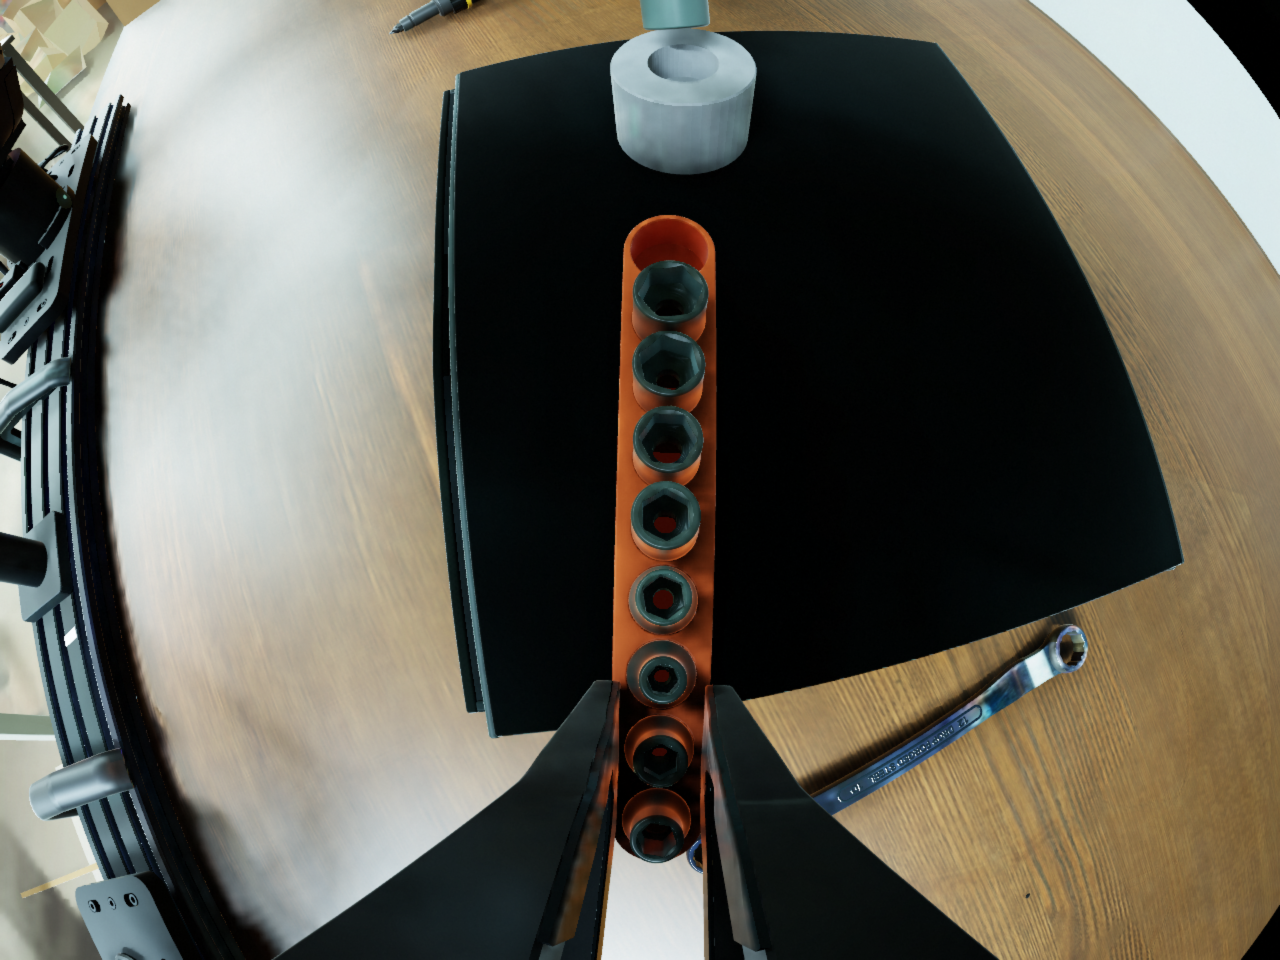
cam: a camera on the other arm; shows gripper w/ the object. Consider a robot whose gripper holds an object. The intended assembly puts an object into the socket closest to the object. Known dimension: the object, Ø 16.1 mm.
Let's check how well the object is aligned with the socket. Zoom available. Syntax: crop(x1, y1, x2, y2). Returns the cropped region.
crop(580, 0, 730, 150)
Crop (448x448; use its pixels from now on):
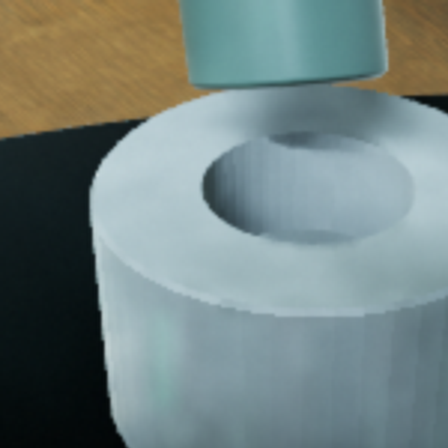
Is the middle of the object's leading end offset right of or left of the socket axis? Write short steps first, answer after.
Bottom at [289, 82], socket at [308, 185]
Gap along the axis ≈ 11.6 mm
Pushed straight in, it lands at [289, 190]
Its miss has a component of 19.6 px left
Scale that way ≈ 11.78 px/mm
Offset = 19.6 / 11.78 = 1.7 mm
Answer: Left
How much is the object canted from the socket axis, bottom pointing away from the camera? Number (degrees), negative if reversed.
-26
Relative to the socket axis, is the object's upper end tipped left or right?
Left
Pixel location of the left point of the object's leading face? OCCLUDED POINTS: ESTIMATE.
[189, 90]
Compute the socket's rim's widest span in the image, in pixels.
215 px
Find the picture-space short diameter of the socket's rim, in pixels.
112 px
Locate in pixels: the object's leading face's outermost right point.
[388, 76]
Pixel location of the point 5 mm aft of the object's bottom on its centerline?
[283, 25]
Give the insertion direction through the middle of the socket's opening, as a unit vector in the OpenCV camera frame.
[0.04, 0.26, 0.96]
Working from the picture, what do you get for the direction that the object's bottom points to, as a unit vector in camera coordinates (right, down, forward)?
[0.12, 0.66, 0.74]
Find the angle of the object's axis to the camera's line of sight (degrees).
85°
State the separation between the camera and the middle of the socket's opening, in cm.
16.4 cm
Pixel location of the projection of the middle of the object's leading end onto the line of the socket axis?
[309, 78]
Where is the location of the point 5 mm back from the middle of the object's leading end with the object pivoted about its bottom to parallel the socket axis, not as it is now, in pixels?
[289, 32]
